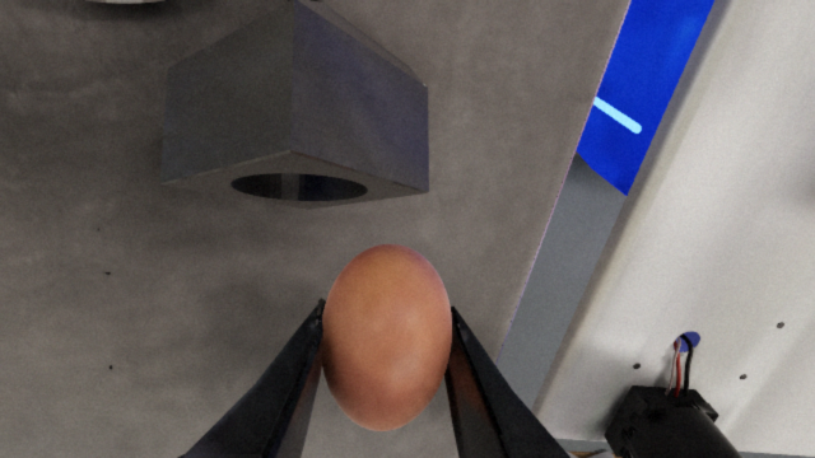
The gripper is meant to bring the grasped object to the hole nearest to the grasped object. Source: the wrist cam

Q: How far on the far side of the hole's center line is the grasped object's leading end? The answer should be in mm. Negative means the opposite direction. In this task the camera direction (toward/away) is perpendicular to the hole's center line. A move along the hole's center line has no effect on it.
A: -6.6
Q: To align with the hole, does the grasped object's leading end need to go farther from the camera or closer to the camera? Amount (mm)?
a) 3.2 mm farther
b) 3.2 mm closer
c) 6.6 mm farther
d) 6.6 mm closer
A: c
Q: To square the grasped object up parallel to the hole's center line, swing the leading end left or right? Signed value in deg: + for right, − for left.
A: -3
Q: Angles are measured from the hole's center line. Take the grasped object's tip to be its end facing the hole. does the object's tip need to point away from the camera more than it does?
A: yes
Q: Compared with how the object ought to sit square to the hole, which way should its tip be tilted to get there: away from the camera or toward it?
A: Away from the camera
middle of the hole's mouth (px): (301, 189)
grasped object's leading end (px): (393, 244)
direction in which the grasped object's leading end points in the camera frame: [0.08, -1.00, -0.06]
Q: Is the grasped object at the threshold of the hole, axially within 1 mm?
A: no
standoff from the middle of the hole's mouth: 18.5 mm
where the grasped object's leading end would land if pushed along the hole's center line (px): (393, 187)
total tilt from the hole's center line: 11°
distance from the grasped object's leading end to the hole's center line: 30.7 mm
